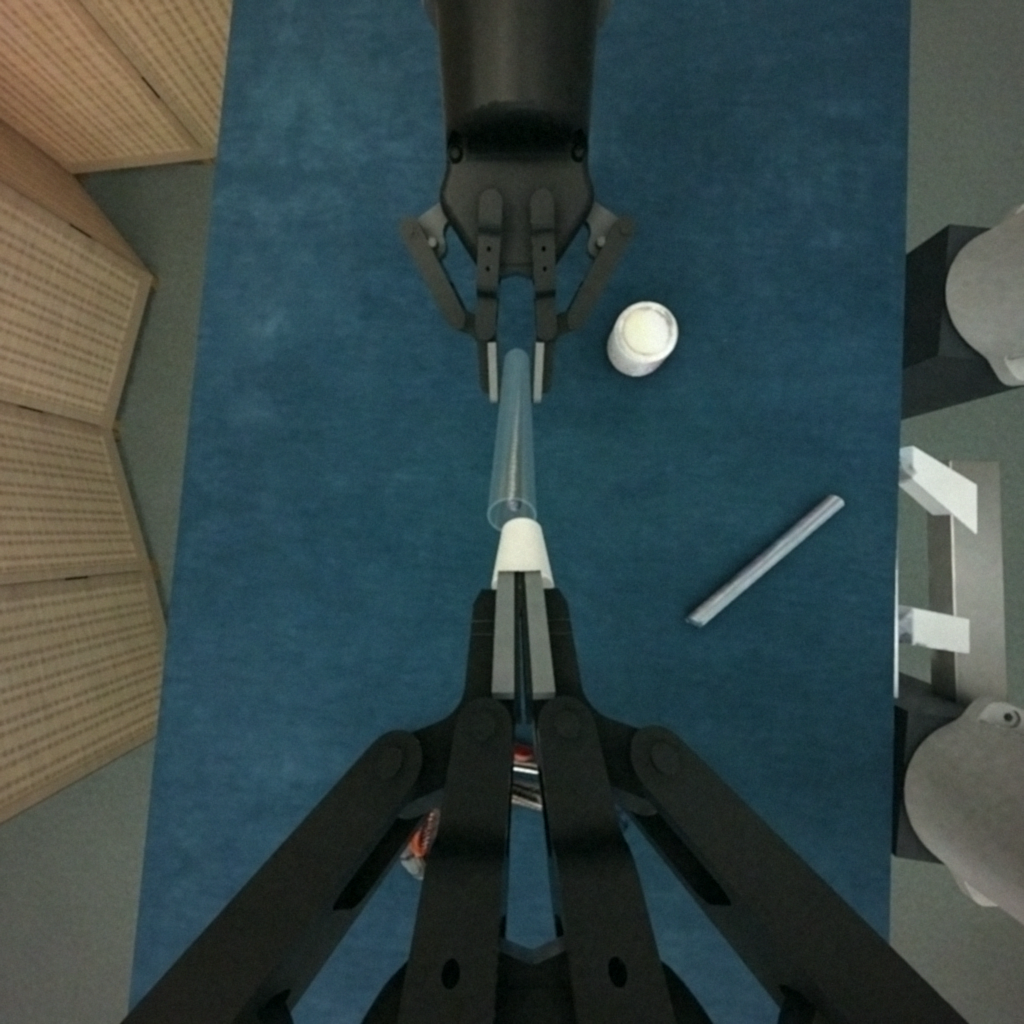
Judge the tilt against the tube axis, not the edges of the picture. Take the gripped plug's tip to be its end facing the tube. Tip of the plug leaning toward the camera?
Yes
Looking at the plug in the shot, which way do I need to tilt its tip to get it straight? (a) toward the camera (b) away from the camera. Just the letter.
b
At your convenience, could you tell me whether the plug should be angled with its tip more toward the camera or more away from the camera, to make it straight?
Away
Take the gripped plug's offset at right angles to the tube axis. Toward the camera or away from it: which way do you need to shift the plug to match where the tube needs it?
Away
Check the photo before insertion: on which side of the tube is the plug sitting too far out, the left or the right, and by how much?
The right, 4.0 mm
